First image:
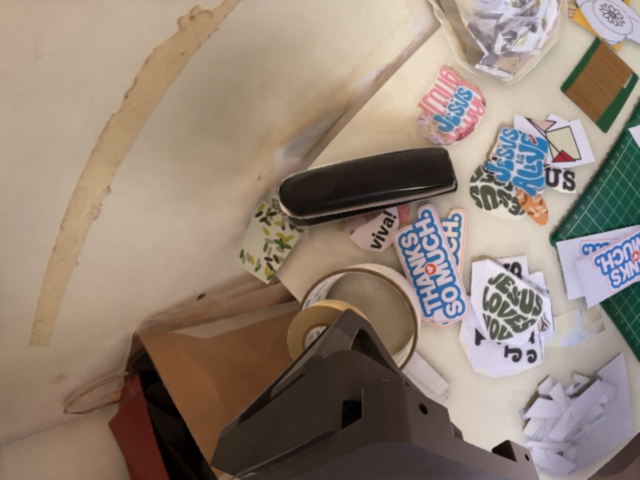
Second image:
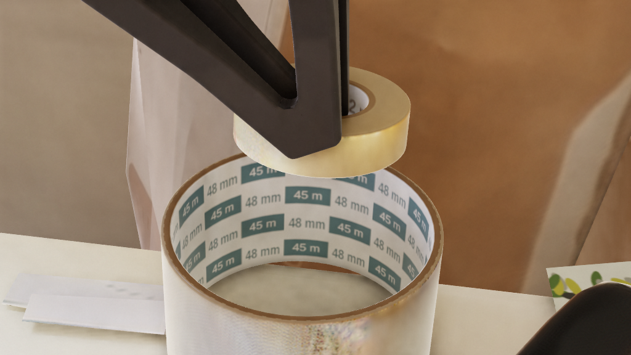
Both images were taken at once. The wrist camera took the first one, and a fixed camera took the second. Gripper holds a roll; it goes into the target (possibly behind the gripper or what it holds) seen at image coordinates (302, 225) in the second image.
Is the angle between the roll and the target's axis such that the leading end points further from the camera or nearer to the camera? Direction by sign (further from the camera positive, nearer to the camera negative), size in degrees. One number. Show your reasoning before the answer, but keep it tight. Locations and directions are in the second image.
Leading end at (319, 137)
10 mm back along its center line: (322, 104)
If it were straight, that would be at (321, 107)
The difference has a component of 2.9 px further from the camera
At about 2.04 px/mm, that's 2.9 / 2.04 = 1.4 mm
Its tail end leans asin(1.4 / 10) = 8° that way, so its leading end points nearer to the camera
=> -8
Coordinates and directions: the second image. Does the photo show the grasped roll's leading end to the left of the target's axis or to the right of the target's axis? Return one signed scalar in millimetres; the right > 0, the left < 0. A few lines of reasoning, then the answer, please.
Leading end at (319, 137), target at (302, 225)
Gap along the axis ≈ 30.6 mm
Pushed straight in, it lands at (316, 225)
Its miss has a component of 13.6 px to the right
Scale that way ≈ 3.48 px/mm
Offset = 13.6 / 3.48 = 3.9 mm
=> 3.9
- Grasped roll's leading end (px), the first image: (335, 340)
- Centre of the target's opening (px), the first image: (354, 330)
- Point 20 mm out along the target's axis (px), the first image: (346, 339)
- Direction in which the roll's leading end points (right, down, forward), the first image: [0.44, -0.08, 0.89]
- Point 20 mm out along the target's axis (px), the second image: (304, 168)
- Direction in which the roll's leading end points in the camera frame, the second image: [-0.06, 0.88, 0.47]
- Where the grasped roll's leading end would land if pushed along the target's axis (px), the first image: (349, 327)
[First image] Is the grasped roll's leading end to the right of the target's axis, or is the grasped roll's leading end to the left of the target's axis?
Left
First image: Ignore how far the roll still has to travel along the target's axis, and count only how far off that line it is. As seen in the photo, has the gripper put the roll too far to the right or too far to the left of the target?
It has put it too far to the left.
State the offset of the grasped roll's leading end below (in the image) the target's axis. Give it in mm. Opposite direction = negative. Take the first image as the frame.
-2.3
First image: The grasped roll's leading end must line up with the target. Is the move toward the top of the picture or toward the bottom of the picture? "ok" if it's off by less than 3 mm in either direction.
ok
